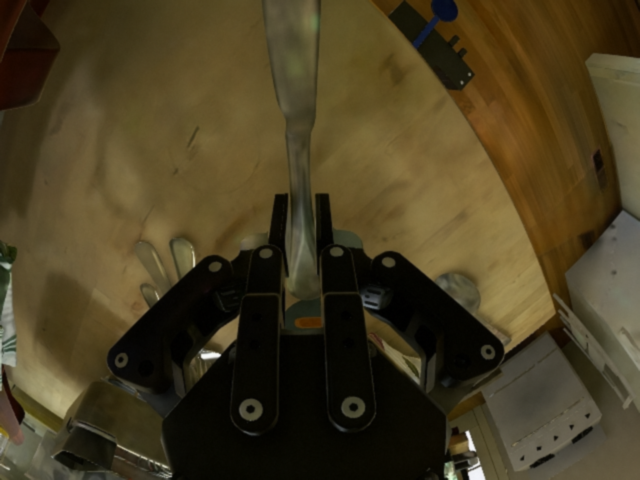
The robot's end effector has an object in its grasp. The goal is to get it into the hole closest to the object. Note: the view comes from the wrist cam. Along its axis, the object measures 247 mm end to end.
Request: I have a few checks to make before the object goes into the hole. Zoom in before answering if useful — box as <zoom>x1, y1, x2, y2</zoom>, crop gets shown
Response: <zoom>210, 180, 390, 360</zoom>
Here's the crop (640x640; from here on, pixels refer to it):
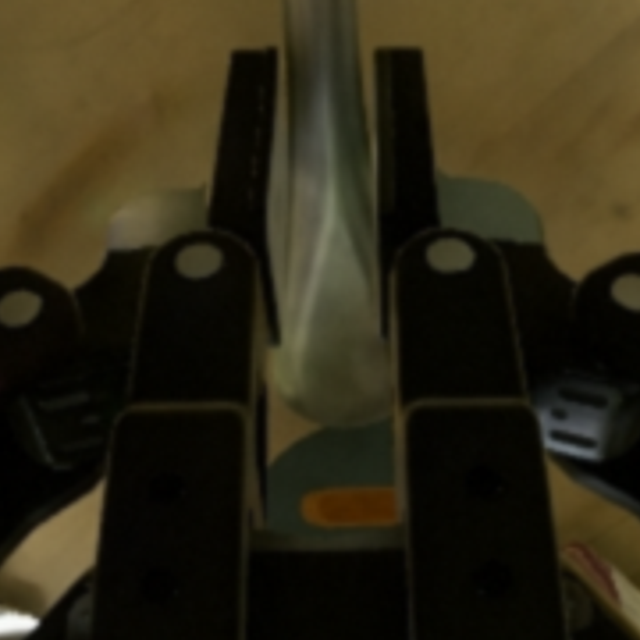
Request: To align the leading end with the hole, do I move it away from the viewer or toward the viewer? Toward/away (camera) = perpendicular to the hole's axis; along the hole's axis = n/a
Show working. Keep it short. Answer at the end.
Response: Leading end at [348, 422], hole at [391, 505]
Gap along the axis ≈ 12.2 mm
Pushed straight in, it lands at [350, 467]
Its miss has a component of 38.7 px away from the viewer
Scale that way ≈ 3.55 px/mm
Offset = 38.7 / 3.55 = 10.9 mm
Final answer: toward
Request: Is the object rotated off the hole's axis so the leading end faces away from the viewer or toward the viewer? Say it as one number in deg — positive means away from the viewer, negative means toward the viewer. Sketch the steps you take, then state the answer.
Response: Leading end at [348, 422]
50 mm back along its center line: [334, 233]
If it were straight, that would be at [337, 196]
The difference has a component of 31.4 px toward the viewer
At about 3.06 px/mm, that's 31.4 / 3.06 = 10.3 mm
Its tail end leans asin(10.3 / 50) = 12° that way, so its leading end points away from the viewer
Final answer: 12
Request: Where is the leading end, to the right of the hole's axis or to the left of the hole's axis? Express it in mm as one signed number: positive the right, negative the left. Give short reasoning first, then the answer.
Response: Leading end at [348, 422], hole at [391, 505]
Gap along the axis ≈ 12.2 mm
Pushed straight in, it lands at [350, 467]
Its miss has a component of 39.8 px to the left
Scale that way ≈ 5.08 px/mm
Offset = 39.8 / 5.08 = 7.8 mm
Final answer: -7.8
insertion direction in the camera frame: [0.01, 0.87, 0.50]
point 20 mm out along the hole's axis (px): [390, 428]
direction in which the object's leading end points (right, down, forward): [0.01, 0.75, 0.67]
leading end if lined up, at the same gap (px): [390, 459]
